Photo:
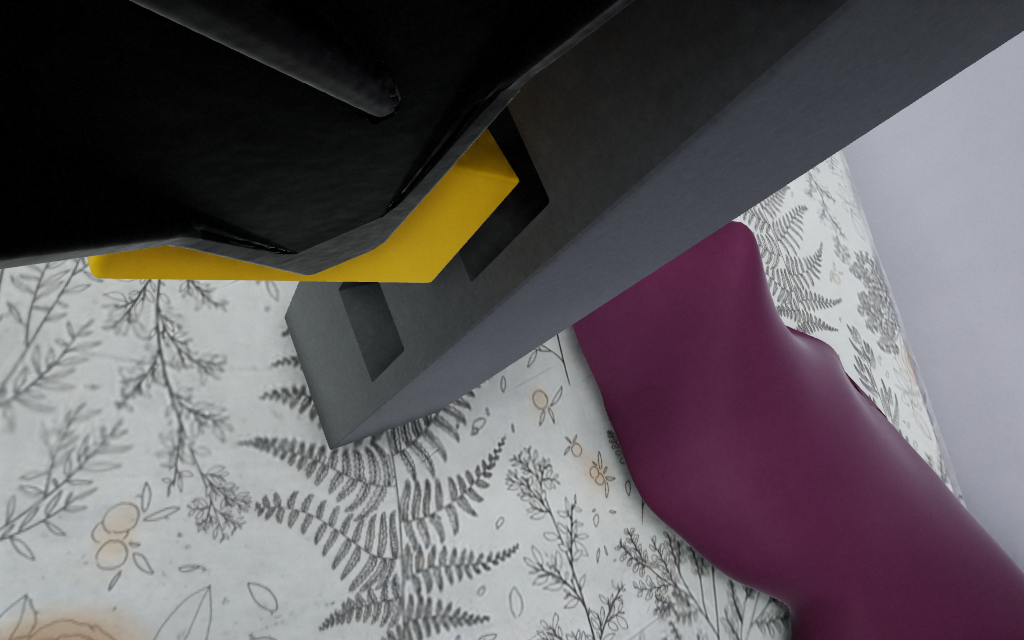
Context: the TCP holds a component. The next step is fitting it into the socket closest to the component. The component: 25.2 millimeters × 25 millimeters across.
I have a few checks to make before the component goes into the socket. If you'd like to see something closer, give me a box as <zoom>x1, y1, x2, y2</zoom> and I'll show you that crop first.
<zoom>270, 0, 780, 510</zoom>
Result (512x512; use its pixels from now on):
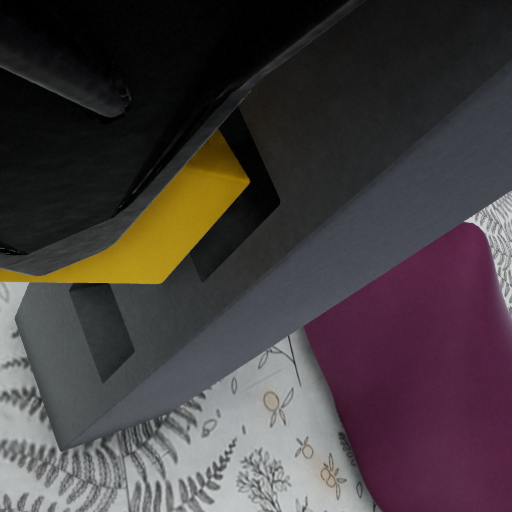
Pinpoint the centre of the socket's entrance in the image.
(205, 173)
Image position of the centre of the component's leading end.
(173, 179)
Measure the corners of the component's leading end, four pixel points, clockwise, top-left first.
(184, 68), (254, 182), (163, 285), (108, 177)
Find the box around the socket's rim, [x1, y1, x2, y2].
[147, 41, 281, 283]
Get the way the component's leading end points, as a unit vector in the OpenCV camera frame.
[0.65, -0.04, 0.76]
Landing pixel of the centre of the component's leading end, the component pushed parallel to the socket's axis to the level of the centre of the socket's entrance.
(204, 176)
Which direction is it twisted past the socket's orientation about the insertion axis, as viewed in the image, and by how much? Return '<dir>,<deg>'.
counterclockwise,11
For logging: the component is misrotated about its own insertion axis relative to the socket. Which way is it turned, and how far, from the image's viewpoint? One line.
counterclockwise 11 degrees
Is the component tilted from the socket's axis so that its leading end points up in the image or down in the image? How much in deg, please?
down, 12°
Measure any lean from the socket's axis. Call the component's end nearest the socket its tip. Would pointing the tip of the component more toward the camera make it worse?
No
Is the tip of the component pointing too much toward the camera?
No
